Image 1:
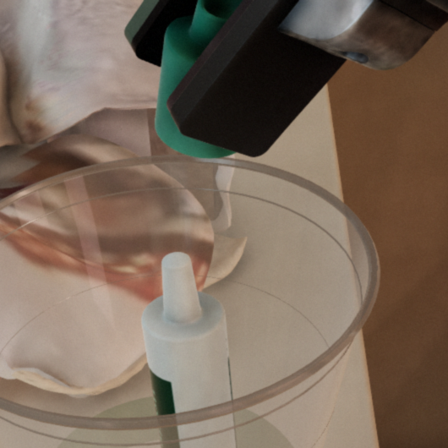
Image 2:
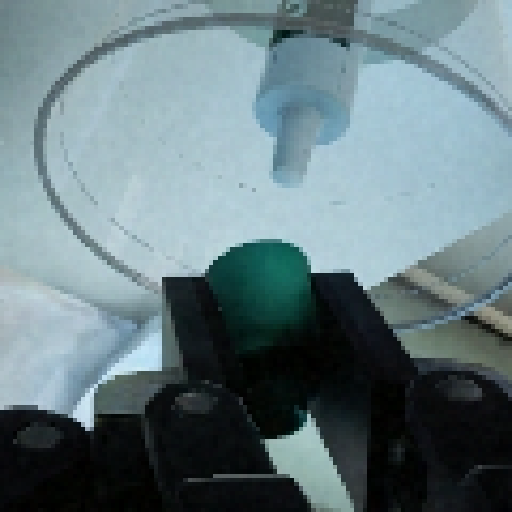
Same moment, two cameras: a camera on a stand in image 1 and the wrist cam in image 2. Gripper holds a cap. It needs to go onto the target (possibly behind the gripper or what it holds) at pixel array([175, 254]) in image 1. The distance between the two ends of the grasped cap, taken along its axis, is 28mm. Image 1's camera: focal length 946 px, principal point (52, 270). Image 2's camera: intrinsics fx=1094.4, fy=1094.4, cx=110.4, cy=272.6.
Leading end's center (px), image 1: (201, 131)
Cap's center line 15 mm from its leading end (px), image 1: (214, 66)
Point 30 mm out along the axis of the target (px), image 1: (161, 123)
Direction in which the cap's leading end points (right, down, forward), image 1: [-0.05, 0.68, 0.73]
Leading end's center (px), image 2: (255, 273)
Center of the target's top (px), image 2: (285, 183)
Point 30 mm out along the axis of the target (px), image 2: (254, 328)
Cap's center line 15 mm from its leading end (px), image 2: (264, 351)
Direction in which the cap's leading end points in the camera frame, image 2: [-0.01, -0.78, 0.62]
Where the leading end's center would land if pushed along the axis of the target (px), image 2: (282, 152)
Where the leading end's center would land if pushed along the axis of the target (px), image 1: (210, 238)

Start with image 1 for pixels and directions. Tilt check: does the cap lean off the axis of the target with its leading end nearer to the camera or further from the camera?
Further

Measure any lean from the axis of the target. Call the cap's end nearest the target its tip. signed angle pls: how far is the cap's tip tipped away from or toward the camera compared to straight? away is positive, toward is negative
+11.8°

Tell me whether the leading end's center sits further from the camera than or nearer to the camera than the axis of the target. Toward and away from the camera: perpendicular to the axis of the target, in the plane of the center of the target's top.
Further

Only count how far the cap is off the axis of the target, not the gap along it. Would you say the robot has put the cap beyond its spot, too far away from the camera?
Yes

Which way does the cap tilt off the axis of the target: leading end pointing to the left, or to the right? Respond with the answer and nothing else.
Left

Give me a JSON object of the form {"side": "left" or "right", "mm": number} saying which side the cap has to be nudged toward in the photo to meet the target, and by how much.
{"side": "left", "mm": 7.4}

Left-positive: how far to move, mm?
7.4 mm
